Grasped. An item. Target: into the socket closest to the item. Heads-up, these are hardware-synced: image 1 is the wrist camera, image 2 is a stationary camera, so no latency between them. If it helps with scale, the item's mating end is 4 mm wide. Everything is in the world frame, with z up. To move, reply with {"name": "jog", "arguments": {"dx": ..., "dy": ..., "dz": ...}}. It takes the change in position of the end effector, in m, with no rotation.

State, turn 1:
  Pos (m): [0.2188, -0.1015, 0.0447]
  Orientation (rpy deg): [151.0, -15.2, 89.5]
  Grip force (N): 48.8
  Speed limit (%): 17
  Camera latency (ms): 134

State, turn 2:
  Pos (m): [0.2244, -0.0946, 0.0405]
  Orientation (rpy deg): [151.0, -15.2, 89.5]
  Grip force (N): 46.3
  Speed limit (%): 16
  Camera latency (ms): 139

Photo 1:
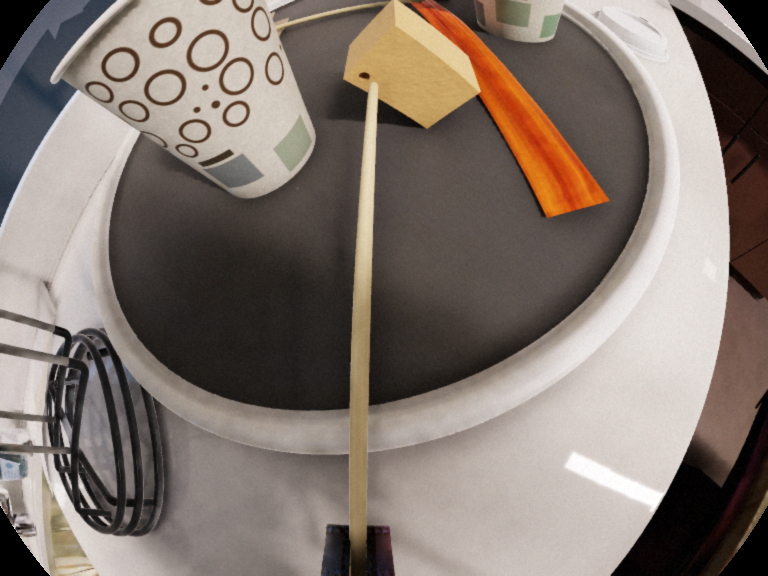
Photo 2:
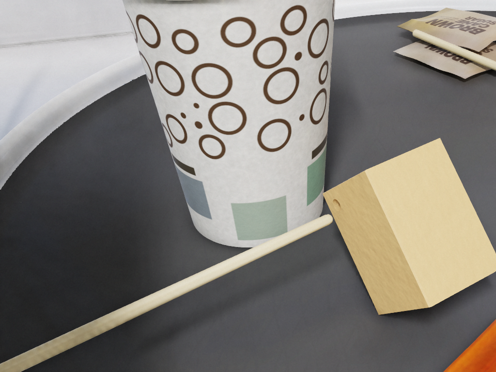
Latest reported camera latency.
139 ms
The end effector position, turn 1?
[0.2188, -0.1015, 0.0447]
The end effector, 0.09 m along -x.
{"name": "jog", "arguments": {"dx": -0.0900, "dy": 0.0000, "dz": 0.0000}}
